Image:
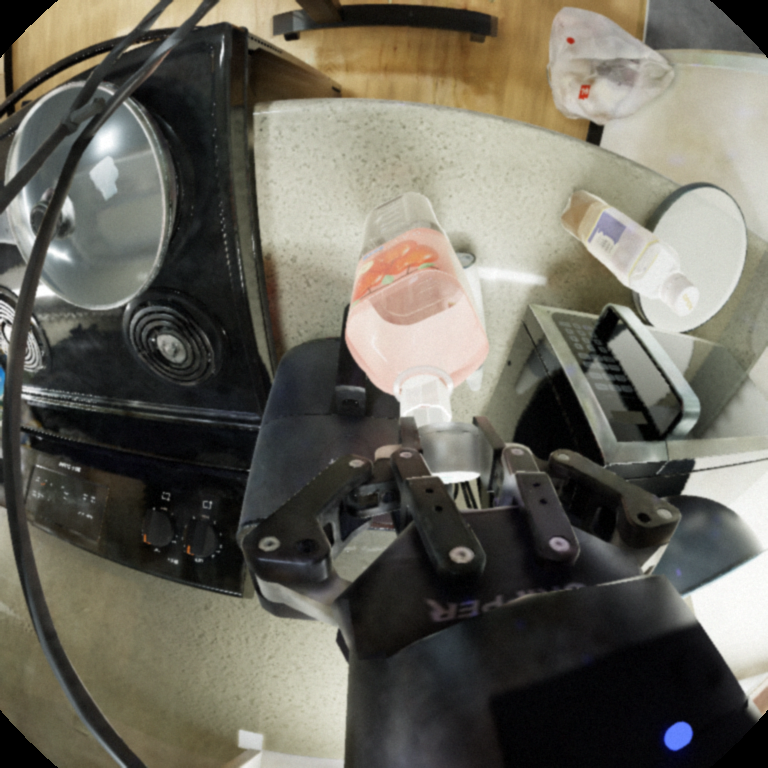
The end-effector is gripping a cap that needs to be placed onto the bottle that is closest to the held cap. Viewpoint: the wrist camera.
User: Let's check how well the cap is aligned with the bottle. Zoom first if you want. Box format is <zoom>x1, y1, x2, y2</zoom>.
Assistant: <zoom>370, 360, 530, 520</zoom>
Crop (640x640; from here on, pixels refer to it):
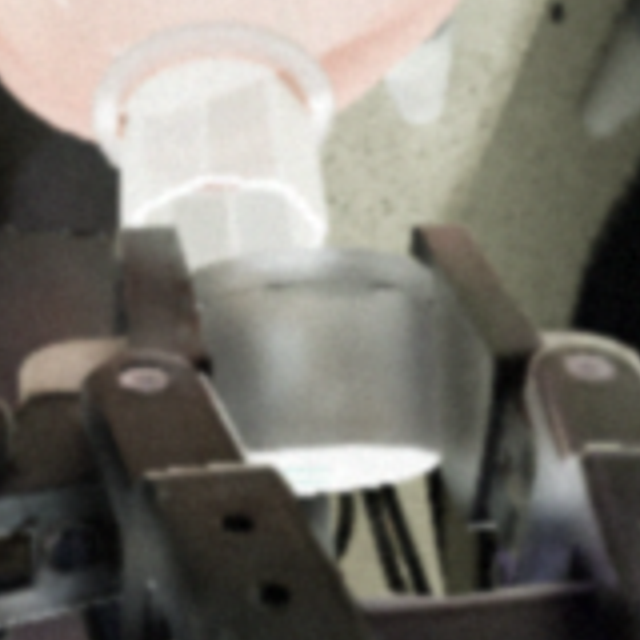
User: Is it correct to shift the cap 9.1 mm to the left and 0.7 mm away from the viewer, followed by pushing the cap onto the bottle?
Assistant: No. Swing the cap's back end 3° to the right and 20° toward the viewer, pivoting on its leading end. Then make that move, and guide it straight on.
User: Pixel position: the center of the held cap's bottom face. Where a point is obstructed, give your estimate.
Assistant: (302,285)
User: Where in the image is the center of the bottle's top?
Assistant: (223,244)
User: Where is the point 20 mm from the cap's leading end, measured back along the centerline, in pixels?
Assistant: (312,449)
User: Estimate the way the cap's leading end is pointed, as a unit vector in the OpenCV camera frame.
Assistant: [0.00, -0.90, 0.43]
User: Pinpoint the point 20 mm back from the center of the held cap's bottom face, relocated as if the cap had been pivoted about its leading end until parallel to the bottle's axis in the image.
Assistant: (319,426)
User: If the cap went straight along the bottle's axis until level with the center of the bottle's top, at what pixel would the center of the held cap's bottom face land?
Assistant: (295,232)
